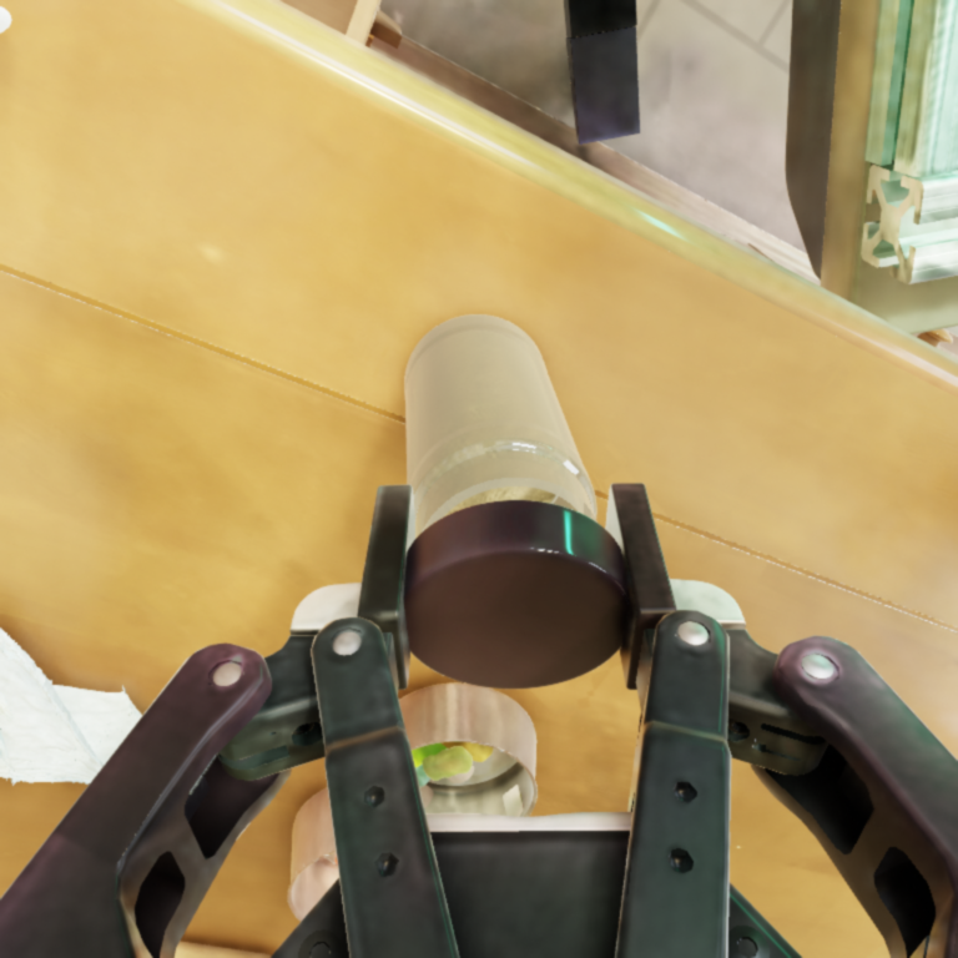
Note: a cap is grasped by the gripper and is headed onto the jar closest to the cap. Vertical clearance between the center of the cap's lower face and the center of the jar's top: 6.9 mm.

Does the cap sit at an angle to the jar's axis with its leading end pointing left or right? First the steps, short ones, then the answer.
Leading end at (513,577)
10 mm back along its center line: (514,618)
If it were straight, that would be at (519,611)
The difference has a component of 6.5 px left
At about 5.32 px/mm, that's 6.5 / 5.32 = 1.2 mm
Its back end leans asin(1.2 / 10) = 7° that way, so its leading end points right
Answer: right

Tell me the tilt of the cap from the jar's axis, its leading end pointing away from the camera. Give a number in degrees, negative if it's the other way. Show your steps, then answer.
Leading end at (513,577)
10 mm back along its center line: (514,618)
If it were straight, that would be at (519,611)
The difference has a component of 7.1 px away from the camera
At about 3.96 px/mm, that's 7.1 / 3.96 = 1.8 mm
Its back end leans asin(1.8 / 10) = 10° that way, so its leading end points towards the camera
Answer: -10
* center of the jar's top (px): (509,556)
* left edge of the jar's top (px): (417,574)
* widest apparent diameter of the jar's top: 188 px
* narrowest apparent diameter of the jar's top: 145 px
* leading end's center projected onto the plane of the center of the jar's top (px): (508,556)
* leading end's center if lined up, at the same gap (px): (514,577)
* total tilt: 13 degrees
